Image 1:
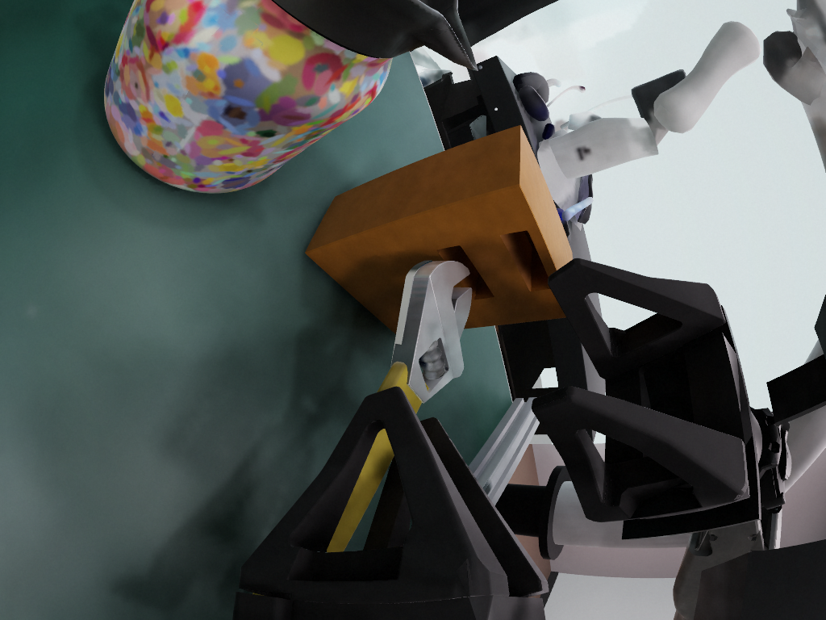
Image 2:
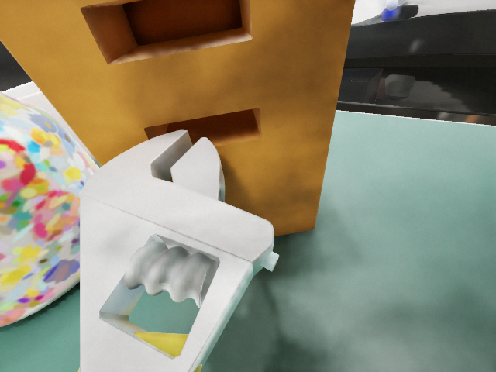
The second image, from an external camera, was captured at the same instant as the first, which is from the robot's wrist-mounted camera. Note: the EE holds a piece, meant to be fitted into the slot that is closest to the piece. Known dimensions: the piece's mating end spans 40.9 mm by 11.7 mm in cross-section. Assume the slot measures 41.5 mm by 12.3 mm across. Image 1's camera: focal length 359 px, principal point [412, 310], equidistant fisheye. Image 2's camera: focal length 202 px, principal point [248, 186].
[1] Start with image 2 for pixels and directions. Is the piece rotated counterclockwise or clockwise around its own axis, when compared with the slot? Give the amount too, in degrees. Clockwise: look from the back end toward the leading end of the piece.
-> 4° clockwise
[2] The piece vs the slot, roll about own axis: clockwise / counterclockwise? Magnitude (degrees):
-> 4° clockwise
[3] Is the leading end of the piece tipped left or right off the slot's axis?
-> Right
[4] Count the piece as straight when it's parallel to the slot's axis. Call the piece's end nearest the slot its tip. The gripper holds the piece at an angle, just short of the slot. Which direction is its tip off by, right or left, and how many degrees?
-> Right, 5 degrees
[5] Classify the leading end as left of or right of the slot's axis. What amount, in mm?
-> 7 mm left
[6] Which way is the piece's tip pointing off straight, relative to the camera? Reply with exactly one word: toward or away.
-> toward
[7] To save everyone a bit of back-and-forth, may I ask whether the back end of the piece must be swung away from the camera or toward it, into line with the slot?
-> Toward
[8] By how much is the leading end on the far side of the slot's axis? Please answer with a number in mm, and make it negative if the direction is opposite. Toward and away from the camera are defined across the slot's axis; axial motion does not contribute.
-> 3
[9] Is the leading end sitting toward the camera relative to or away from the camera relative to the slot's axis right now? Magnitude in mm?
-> 3 mm away
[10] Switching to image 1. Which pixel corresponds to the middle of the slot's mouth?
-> [467, 274]
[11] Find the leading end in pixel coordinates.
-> [459, 268]
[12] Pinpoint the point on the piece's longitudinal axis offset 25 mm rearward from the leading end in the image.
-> [438, 307]
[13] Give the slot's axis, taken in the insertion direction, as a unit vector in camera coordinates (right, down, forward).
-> [0.23, -0.83, 0.50]
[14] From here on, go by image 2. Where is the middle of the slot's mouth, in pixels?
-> [205, 133]
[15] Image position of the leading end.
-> [183, 140]
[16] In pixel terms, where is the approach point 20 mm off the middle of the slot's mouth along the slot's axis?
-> [203, 166]
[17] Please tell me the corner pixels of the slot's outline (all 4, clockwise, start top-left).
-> [141, 128], [259, 107], [262, 138], [157, 156]
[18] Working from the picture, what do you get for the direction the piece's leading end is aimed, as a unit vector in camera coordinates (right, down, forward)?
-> [0.03, -0.80, 0.60]
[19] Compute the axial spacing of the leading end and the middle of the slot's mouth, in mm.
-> 2
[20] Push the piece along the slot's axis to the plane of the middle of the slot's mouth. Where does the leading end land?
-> [184, 137]
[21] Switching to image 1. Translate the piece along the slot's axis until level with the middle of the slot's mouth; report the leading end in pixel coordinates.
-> [460, 264]
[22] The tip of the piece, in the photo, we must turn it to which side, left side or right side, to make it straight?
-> left
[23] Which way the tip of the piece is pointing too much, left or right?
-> It points too much to the right.
